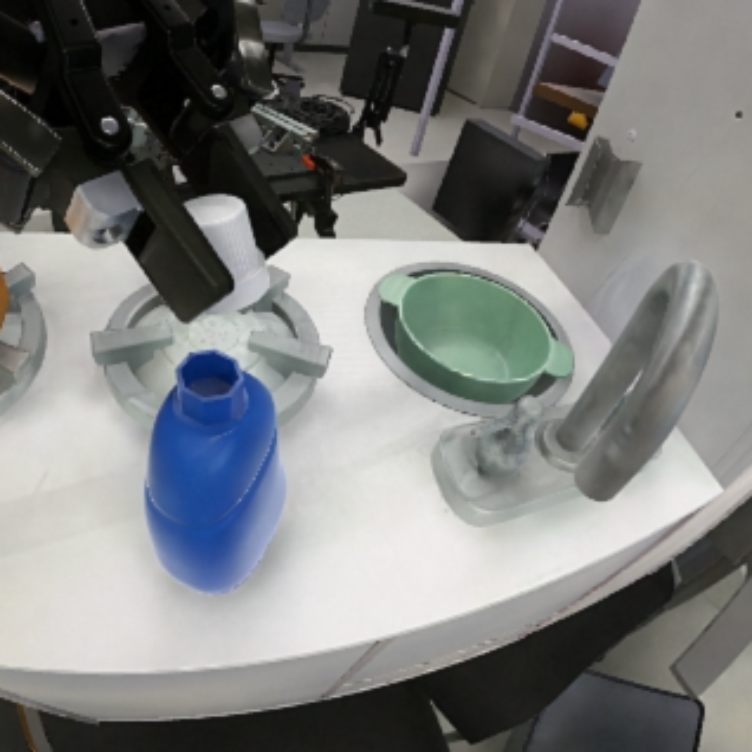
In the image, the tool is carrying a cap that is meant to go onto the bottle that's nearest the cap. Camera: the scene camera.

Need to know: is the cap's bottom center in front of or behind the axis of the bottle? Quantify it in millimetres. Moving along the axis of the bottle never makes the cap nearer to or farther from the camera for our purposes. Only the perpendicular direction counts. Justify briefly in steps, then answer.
Bottom at (224, 288), bottle at (209, 374)
Gap along the axis ≈ 22.4 mm
Pushed straight on, it lands at (223, 346)
Its miss has a component of 28.2 px away from the viewer
Scale that way ≈ 2.53 px/mm
Offset = 28.2 / 2.53 = 11.1 mm
Final answer: behind, 11.1 mm
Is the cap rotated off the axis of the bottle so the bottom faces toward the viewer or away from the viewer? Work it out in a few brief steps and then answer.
If it were straight, the cap would be seen about 51° from end-on
It's seen about 59° from end-on
Its tail end leans 59 - 51 = 8° away from the viewer, so its bottom points toward the viewer
Final answer: toward
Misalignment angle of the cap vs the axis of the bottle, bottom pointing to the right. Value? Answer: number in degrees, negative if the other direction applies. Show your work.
Bottom at (224, 288)
20 mm back along its center line: (211, 221)
If it were straight, that would be at (228, 225)
The difference has a component of 17.5 px to the left
At about 3.91 px/mm, that's 17.5 / 3.91 = 4.5 mm
Its tail end leans asin(4.5 / 20) = 13° that way, so its bottom points to the right
Final answer: 13
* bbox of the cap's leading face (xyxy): [180, 264, 269, 315]
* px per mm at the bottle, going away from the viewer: 2.7
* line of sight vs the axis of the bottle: 41°
